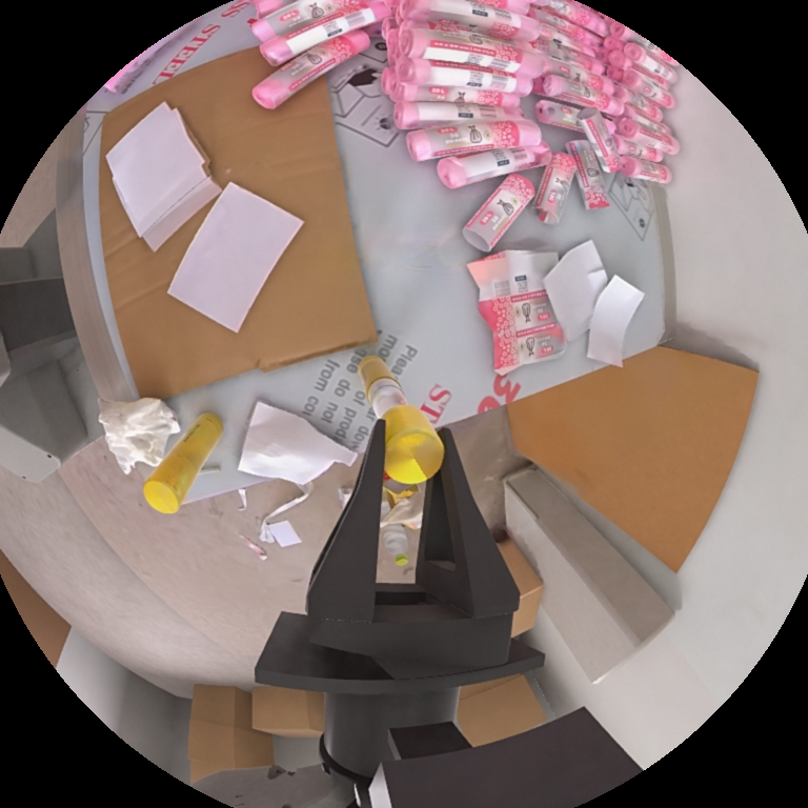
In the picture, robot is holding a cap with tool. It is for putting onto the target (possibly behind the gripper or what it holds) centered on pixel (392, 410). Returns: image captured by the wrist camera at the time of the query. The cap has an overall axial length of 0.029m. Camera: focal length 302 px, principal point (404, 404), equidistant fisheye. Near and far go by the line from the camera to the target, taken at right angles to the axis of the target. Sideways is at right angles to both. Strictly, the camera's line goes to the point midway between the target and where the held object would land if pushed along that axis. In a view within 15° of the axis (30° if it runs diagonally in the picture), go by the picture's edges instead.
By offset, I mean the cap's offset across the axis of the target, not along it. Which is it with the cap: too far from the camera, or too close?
Too close to the camera, 3.7 mm.
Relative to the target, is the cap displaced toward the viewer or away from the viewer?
Toward the viewer
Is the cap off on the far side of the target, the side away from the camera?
No
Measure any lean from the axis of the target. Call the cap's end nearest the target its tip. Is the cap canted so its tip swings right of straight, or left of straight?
Right
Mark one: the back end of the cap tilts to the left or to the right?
left
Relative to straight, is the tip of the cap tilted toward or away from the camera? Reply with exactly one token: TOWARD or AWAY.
AWAY
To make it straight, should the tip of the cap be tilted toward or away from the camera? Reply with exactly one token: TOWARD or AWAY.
TOWARD
